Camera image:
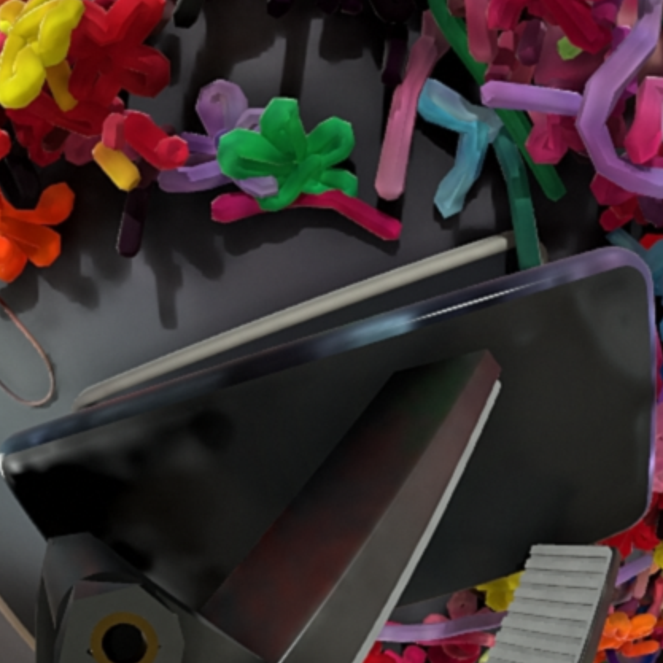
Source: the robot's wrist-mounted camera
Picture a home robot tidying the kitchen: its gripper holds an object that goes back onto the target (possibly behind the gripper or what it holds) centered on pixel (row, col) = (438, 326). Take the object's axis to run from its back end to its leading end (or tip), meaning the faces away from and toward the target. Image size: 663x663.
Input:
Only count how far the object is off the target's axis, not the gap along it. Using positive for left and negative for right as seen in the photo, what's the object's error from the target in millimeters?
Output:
-1.5 mm
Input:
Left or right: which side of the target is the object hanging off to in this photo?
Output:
right
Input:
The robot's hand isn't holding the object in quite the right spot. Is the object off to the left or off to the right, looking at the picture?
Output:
It's off to the right.
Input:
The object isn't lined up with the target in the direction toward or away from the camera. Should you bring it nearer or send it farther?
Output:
Farther
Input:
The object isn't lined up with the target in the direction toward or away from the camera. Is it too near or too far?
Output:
Too near
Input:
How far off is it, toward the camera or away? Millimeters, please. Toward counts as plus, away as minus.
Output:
+6.0 mm
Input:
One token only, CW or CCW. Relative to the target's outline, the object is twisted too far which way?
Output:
CW
